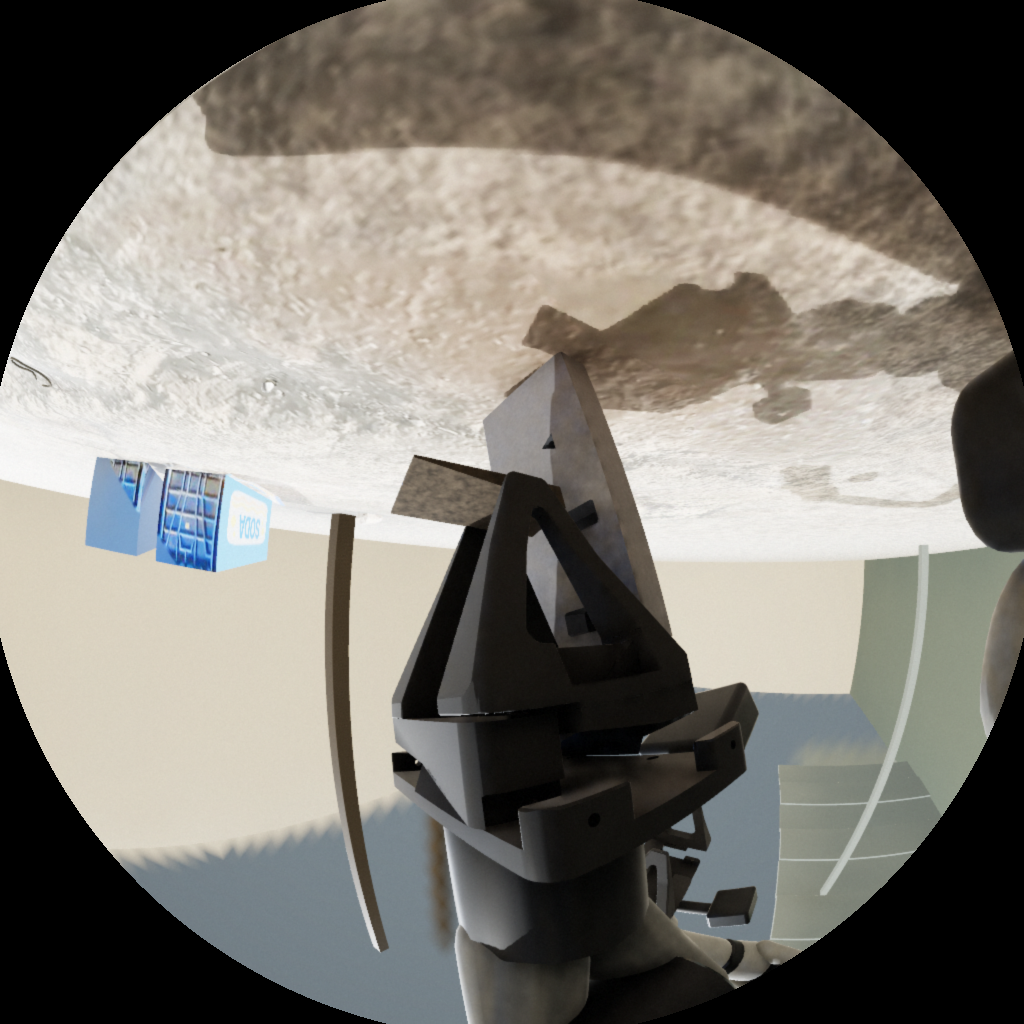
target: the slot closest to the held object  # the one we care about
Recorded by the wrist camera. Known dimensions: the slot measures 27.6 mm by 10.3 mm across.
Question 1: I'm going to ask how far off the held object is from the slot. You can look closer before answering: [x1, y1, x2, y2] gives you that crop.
[300, 390, 650, 740]
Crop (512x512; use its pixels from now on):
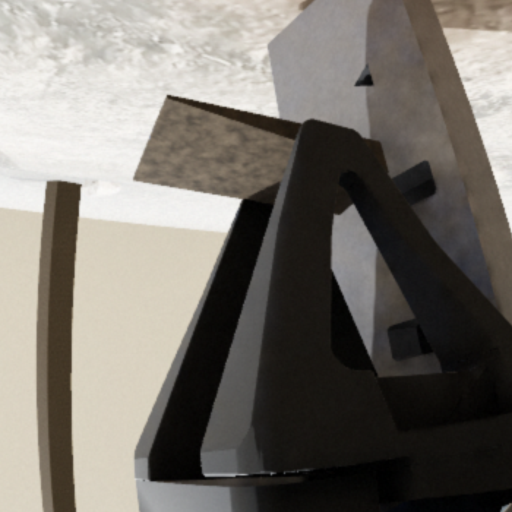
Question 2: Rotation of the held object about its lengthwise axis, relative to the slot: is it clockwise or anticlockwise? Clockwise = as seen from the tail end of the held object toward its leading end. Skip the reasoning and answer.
anticlockwise
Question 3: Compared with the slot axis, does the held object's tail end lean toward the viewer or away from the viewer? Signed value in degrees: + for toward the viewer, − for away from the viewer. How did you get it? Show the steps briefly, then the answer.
If it were straight, the held object would be seen about 44° from end-on
It's seen about 58° from end-on
Its tail end leans 58 - 44 = 14° away from the viewer, so its leading end points toward the viewer
Answer: -14
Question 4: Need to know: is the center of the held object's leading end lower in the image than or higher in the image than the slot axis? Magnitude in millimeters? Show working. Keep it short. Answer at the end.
Leading end at (360, 180), slot at (395, 195)
Gap along the axis ≈ 14.5 mm
Pushed straight in, it lands at (395, 186)
Its miss has a component of 8.1 px toward the top of the picture
Scale that way ≈ 3.52 px/mm
Offset = 8.1 / 3.52 = 2.3 mm
Answer: higher, 2.3 mm
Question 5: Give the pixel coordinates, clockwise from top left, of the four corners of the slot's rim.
(358, 197), (427, 158), (437, 192), (365, 228)
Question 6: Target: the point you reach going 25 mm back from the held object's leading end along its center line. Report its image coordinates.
(275, 164)
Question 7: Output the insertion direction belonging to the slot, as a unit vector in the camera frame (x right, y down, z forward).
[0.75, 0.13, 0.64]
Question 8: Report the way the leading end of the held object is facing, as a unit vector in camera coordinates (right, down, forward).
[0.88, 0.15, 0.46]
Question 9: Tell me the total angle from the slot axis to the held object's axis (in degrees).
13°
